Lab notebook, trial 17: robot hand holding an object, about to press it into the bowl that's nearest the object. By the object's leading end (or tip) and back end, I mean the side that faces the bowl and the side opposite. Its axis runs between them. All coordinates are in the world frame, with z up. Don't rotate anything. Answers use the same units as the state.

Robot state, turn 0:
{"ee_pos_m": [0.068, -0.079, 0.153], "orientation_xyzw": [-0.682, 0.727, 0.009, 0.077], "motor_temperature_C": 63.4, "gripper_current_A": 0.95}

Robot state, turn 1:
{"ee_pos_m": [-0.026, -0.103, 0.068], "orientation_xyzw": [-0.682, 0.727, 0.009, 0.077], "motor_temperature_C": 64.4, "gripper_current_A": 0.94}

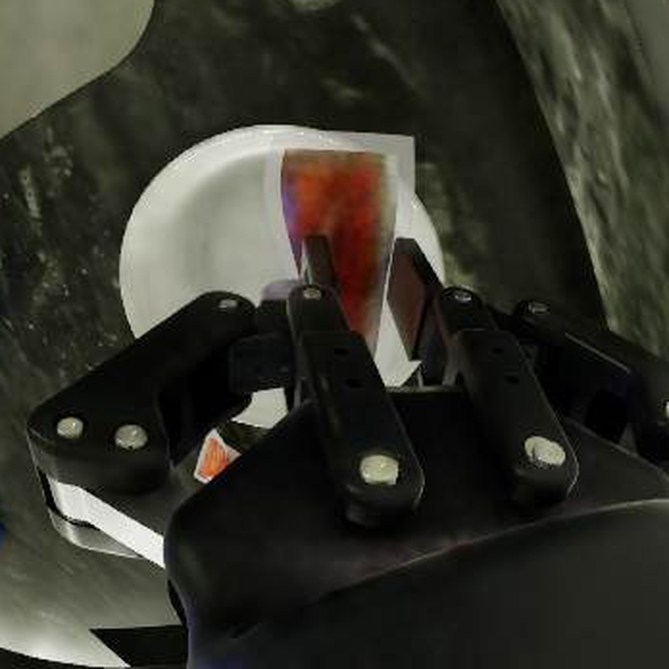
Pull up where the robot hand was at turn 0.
[0.068, -0.079, 0.153]
